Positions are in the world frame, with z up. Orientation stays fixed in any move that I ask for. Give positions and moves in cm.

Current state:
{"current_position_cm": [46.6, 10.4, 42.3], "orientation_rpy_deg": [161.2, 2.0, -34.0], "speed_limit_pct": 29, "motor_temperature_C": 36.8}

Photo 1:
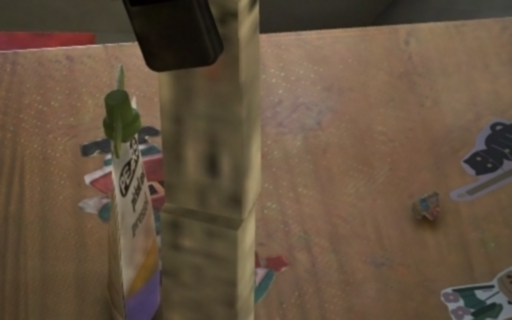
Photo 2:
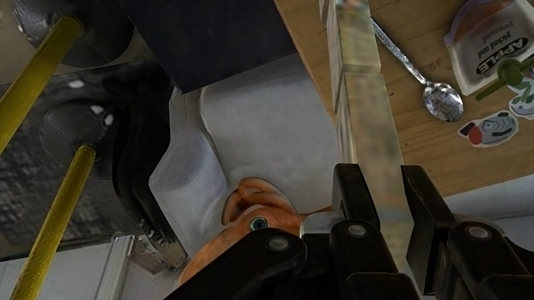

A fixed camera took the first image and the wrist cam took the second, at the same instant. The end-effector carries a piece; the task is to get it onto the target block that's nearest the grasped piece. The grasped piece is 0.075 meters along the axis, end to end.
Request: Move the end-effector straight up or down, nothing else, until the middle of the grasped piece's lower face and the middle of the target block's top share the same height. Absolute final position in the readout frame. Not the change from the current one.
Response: [46.6, 10.4, 42.0]
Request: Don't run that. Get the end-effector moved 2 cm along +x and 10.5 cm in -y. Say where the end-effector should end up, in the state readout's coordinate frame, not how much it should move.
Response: [48.6, -0.1, 42.3]
